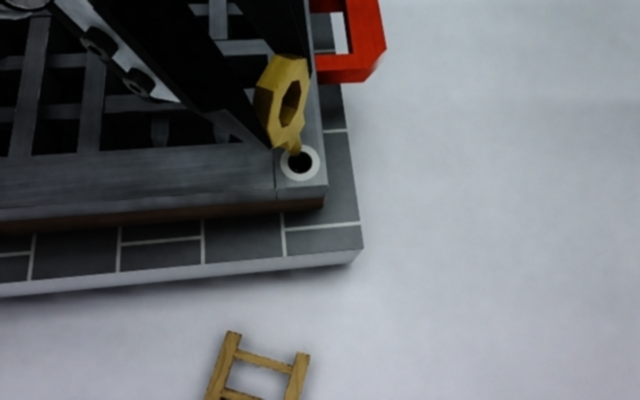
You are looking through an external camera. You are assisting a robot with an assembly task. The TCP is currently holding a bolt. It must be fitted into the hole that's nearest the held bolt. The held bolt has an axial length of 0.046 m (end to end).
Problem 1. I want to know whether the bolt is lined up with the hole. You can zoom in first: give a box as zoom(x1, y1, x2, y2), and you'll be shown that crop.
zoom(230, 80, 330, 180)
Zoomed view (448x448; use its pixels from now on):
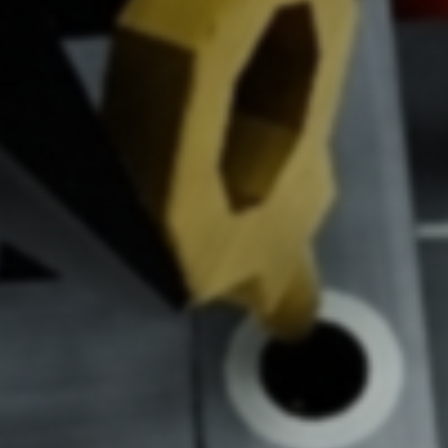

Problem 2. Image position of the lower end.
(291, 324)

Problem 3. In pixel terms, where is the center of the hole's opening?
(314, 369)

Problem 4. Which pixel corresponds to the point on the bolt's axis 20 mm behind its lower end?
(257, 195)

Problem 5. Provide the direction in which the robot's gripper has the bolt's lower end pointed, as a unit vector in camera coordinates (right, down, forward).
[0.06, 0.36, 0.93]

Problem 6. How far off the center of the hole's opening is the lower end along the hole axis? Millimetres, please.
1.6 mm

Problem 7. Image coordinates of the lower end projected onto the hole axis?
(314, 361)

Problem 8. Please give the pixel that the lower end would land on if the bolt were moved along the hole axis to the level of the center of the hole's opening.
(291, 332)

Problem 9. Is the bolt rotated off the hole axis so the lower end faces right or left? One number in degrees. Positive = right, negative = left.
+7

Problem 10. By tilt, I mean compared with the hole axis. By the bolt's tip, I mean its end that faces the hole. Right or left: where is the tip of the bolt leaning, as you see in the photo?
right

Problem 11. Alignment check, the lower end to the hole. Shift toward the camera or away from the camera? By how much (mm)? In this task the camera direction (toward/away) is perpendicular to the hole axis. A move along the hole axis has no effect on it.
3.4 mm toward

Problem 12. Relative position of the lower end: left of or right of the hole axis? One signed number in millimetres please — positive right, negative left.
-1.9

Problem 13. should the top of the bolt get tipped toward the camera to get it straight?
yes

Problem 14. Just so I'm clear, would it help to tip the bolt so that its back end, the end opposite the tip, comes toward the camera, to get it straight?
Yes
